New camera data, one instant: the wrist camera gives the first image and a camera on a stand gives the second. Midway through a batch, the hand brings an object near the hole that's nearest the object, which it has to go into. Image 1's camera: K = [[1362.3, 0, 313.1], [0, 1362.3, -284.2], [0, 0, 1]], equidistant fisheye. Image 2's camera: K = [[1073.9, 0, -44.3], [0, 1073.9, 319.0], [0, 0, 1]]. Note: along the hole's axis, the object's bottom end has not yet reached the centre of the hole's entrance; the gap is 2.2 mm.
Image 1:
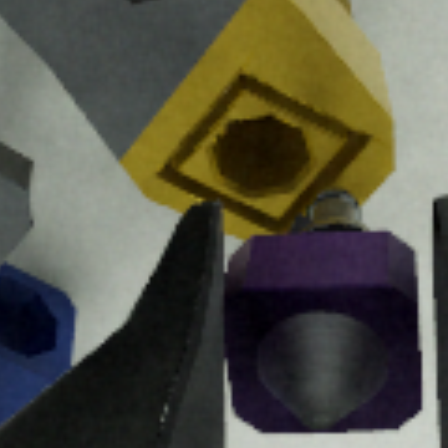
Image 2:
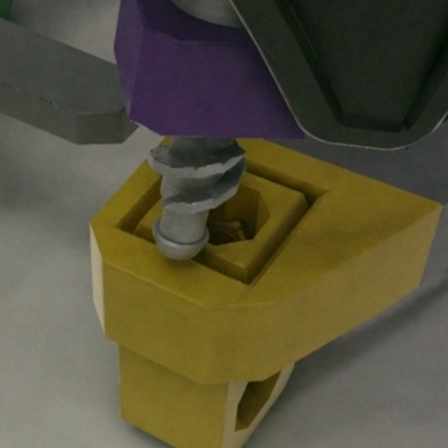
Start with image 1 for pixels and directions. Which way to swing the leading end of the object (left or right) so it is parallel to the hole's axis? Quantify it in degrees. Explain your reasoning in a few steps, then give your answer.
Leading end at (334, 202)
30 mm back along its center line: (324, 341)
If it were straight, that would be at (357, 370)
The difference has a component of 30.1 px left
At about 9.02 px/mm, that's 30.1 / 9.02 = 3.3 mm
Its back end leans asin(3.3 / 30) = 6° that way, so its leading end points right
Answer: left, 6°
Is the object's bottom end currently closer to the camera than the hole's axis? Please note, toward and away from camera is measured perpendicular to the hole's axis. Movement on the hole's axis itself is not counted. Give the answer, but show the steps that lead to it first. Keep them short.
Image 1: leading end at (334, 202), hole at (261, 157)
Image 2: leading end at (177, 248), hole at (221, 207)
Let g be the gap along the axis, d the offset away from image 1's camera, and s the offset to the right in image 1
s ≈ 8.8 mm
In image 1 it looks 6.6 mm out along the axis: 0.63 g + 0.78 d - 0.03 s = 6.6
In image 2 it looks -5.4 mm out along the axis: 0.72 g - 0.15 d - 0.68 s = -5.4
Solving: g = 2.3 mm, d = 7.0 mm
Answer: no
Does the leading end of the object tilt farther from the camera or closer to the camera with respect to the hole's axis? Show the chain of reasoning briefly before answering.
Leading end at (334, 202)
30 mm back along its center line: (324, 341)
If it were straight, that would be at (357, 370)
The difference has a component of 29.2 px closer to the camera
At about 5.89 px/mm, that's 29.2 / 5.89 = 5.0 mm
Its back end leans asin(5.0 / 30) = 10° that way, so its leading end points farther from the camera
Answer: farther
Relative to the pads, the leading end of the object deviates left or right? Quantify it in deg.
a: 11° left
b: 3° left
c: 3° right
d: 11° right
c
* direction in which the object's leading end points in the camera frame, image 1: [0.05, -0.19, 0.98]
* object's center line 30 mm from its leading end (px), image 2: (226, 31)
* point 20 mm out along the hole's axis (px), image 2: (230, 85)
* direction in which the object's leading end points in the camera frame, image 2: [-0.04, 0.73, 0.68]
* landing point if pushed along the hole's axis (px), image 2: (176, 260)
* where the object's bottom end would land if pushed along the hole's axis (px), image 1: (333, 192)
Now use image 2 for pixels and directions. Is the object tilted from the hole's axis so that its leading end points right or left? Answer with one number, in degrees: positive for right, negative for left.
-8
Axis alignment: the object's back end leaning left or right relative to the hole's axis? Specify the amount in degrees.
right, 8°
